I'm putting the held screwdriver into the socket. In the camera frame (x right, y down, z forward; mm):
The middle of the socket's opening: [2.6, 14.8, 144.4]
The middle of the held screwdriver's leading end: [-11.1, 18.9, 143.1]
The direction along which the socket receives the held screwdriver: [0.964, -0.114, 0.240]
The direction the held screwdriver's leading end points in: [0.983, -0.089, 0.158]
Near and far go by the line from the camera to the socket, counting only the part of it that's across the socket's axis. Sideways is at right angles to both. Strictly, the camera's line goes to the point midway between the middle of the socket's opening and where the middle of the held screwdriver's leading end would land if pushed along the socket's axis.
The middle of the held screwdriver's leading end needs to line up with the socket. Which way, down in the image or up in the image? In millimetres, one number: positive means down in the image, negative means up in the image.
-2

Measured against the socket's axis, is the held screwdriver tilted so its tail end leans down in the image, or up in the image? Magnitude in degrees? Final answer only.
up, 2 degrees

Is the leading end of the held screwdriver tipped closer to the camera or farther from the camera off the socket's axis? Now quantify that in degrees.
closer, 5 degrees

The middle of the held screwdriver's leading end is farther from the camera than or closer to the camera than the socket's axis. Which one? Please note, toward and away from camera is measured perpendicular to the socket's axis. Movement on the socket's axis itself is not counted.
farther
